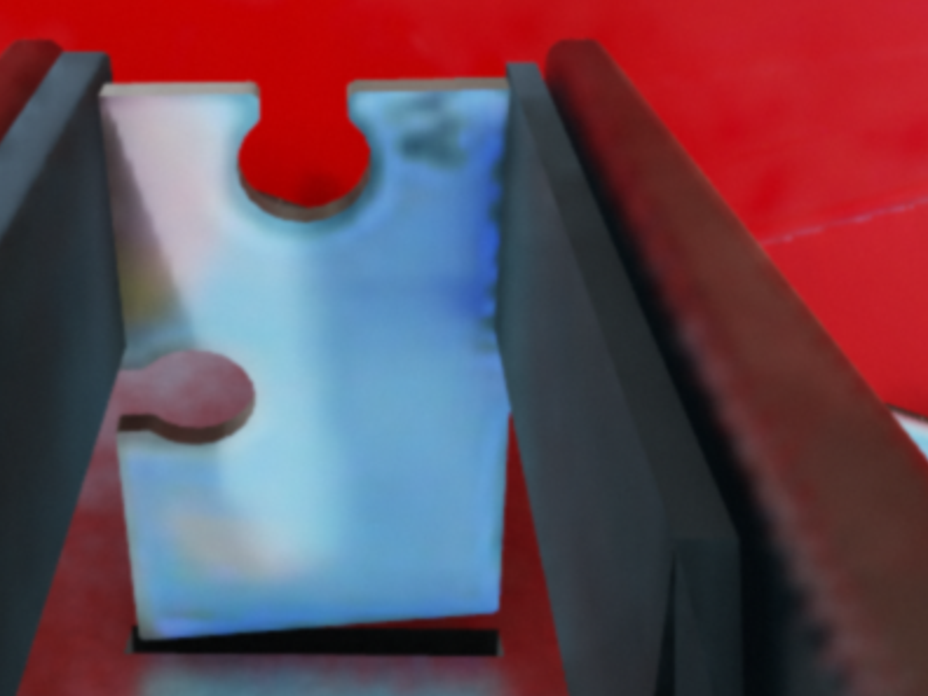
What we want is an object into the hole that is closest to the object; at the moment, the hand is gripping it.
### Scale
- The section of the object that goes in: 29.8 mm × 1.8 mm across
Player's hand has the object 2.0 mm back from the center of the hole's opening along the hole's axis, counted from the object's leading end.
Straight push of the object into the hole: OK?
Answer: No. Tilt the object's rear end 15 degrees away from the camera, pivoting on its leading end. Roll it 3 degrees clockwise, as seen from its rear end. Then guide it straight in.
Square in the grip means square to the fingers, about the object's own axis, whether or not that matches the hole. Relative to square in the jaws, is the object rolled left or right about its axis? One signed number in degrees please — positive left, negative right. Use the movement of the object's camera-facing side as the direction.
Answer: -3
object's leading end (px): [316, 623]
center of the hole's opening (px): [315, 640]
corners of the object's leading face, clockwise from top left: [141, 621], [487, 607], [490, 625], [139, 640]
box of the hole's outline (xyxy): [124, 625, 504, 656]
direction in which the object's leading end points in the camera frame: [-0.01, 0.90, 0.43]
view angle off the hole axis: 53 degrees
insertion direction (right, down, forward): [-0.02, 0.98, 0.18]
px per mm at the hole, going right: 11.9
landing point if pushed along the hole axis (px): [316, 644]
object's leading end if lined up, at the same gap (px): [315, 619]
